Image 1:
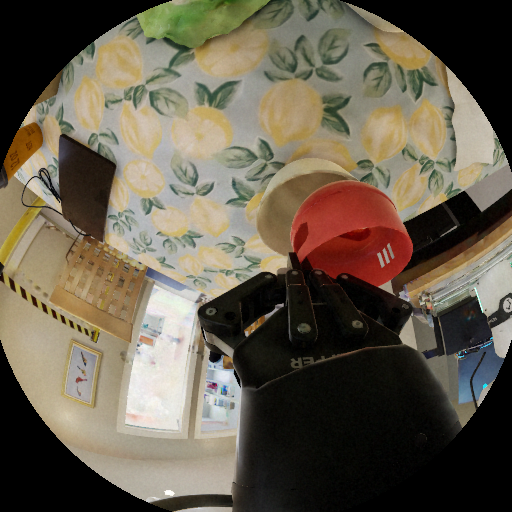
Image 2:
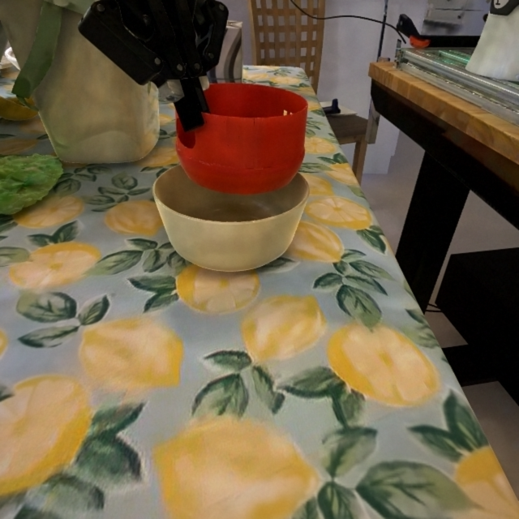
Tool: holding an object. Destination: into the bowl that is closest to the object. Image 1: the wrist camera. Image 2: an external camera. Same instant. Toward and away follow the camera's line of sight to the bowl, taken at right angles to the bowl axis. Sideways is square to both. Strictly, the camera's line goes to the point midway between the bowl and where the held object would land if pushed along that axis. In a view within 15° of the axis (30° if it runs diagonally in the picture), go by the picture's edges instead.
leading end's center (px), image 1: (341, 219)
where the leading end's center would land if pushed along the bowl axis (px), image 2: (240, 172)
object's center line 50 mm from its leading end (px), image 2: (241, 120)
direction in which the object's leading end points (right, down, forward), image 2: [-0.05, 0.82, 0.57]
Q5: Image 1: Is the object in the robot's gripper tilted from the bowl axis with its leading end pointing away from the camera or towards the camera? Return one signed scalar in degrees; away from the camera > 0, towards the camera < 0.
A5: -1
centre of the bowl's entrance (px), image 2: (232, 184)
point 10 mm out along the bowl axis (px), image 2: (231, 174)
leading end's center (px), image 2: (240, 170)
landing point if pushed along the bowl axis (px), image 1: (340, 218)
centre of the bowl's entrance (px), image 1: (317, 225)
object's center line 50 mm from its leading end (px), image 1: (352, 254)
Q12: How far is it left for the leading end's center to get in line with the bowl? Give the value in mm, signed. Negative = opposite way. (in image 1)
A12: 29.4
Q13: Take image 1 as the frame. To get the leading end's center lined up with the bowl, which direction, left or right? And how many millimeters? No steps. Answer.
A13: left, 29.4 mm
